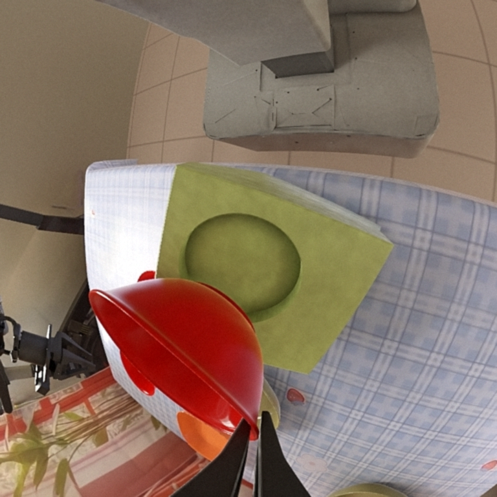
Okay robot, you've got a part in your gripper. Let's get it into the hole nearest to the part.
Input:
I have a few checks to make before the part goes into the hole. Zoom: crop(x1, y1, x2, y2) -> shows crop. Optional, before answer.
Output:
crop(40, 190, 320, 470)
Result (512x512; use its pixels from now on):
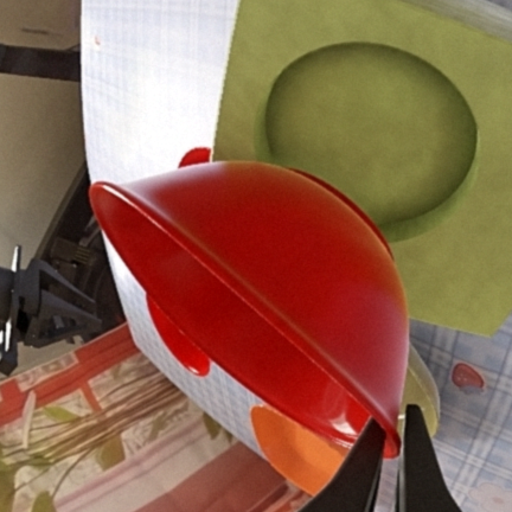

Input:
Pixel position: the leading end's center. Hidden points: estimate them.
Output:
[322, 234]

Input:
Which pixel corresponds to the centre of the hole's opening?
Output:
[363, 154]

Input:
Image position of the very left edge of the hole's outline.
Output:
[254, 118]

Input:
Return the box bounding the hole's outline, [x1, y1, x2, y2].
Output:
[253, 42, 480, 243]

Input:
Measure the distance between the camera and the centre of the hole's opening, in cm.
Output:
15.4 cm

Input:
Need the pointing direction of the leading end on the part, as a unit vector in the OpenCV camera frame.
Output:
[0.51, -0.50, 0.70]

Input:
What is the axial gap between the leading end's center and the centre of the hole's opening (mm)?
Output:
21.8 mm

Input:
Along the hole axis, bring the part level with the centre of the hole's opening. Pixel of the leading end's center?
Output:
[335, 197]

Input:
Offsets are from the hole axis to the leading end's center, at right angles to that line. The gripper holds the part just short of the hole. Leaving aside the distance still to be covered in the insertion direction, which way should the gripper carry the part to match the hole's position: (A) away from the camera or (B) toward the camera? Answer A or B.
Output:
B

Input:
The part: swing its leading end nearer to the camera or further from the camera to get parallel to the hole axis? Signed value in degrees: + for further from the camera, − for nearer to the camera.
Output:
18.3

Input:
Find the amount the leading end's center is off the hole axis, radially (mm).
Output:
21.2 mm
